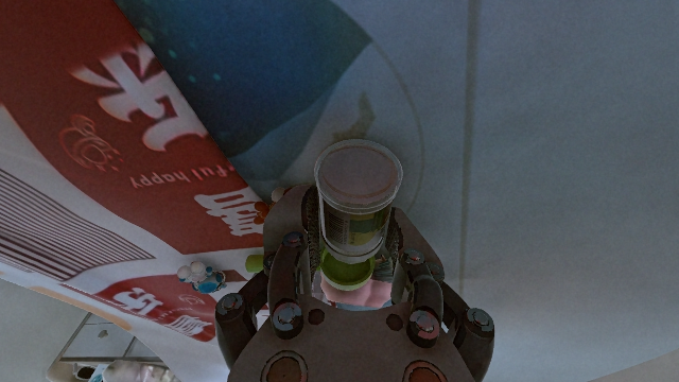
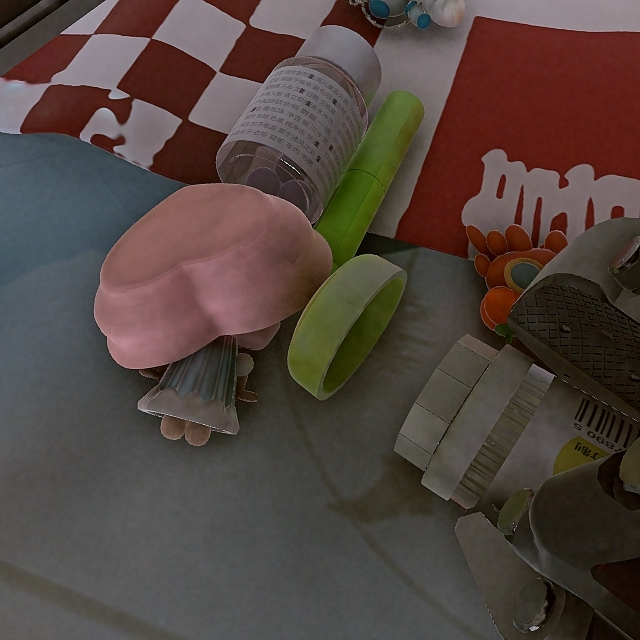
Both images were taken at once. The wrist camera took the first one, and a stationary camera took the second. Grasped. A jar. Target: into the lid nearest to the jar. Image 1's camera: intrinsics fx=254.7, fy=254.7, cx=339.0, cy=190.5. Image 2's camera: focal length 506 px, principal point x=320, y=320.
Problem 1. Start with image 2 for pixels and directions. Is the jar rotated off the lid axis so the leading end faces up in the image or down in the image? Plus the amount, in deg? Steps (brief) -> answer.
Leading end at x=432, y=393
30 mm back along its center line: x=537, y=459
If it were straight, that would be at x=533, y=462
The difference has a component of 4.4 px up in the image
At about 4.0 px/mm, that's 4.4 / 4.0 = 1.1 mm
Its rear end leans asin(1.1 / 30) = 2° that way, so its leading end points down in the image
Final answer: 2° down
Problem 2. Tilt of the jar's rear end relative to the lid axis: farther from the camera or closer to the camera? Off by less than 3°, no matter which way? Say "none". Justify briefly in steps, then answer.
Leading end at x=432, y=393
30 mm back along its center line: x=537, y=459
If it were straight, that would be at x=533, y=462
The difference has a component of 2.3 px closer to the camera
At about 0.79 px/mm, that's 2.3 / 0.79 = 2.9 mm
Its rear end leans asin(2.9 / 30) = 6° that way, so its leading end points farther from the camera
Final answer: Closer
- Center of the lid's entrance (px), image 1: x=347, y=258
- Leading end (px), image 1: x=351, y=239
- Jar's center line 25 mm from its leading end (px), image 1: x=353, y=220
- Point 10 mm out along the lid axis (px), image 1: x=347, y=251
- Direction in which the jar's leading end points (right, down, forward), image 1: [-0.01, 0.61, 0.79]
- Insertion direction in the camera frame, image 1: [-0.02, 0.69, 0.72]
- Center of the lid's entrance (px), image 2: x=364, y=336
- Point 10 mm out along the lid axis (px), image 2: x=393, y=356
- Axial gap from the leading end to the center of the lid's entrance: 23.9 mm
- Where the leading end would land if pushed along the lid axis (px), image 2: x=359, y=344
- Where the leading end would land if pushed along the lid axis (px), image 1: x=349, y=256
